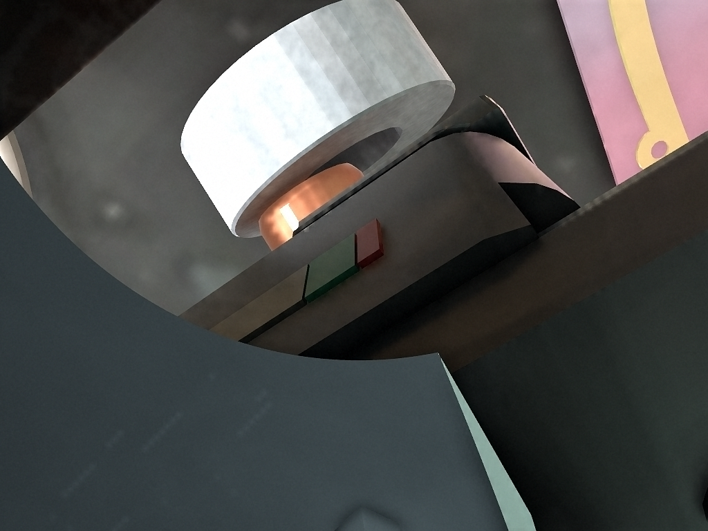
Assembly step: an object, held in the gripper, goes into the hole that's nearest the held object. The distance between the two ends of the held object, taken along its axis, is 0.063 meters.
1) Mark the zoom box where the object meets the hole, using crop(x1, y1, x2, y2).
crop(130, 70, 510, 450)
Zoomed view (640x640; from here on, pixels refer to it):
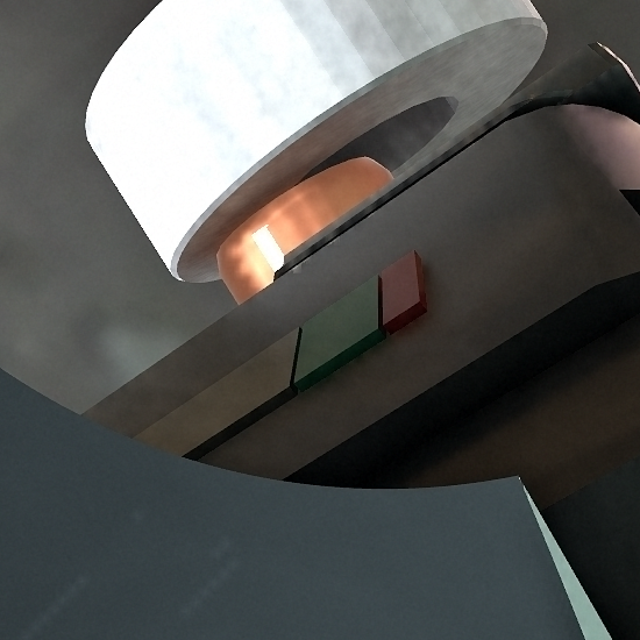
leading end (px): (295, 209)
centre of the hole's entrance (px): (363, 165)
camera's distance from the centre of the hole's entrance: 13.0 cm
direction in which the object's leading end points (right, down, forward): [-0.54, -0.84, 0.05]
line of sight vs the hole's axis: 77.7°
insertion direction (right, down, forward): [-0.54, -0.84, 0.06]
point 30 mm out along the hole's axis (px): (484, 350)
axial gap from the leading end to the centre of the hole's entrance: 1.1 mm
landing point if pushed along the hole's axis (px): (291, 203)
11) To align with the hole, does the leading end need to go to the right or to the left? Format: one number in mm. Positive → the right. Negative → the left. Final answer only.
+10.9
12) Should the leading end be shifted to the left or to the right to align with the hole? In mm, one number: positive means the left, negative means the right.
-10.9
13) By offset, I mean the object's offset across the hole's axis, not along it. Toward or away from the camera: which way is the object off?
Toward the camera
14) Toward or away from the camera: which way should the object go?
Away from the camera
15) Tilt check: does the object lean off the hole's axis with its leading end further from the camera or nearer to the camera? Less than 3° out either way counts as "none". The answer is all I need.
none
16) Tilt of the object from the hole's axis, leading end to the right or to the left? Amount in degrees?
0.3° right
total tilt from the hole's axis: 0.6°
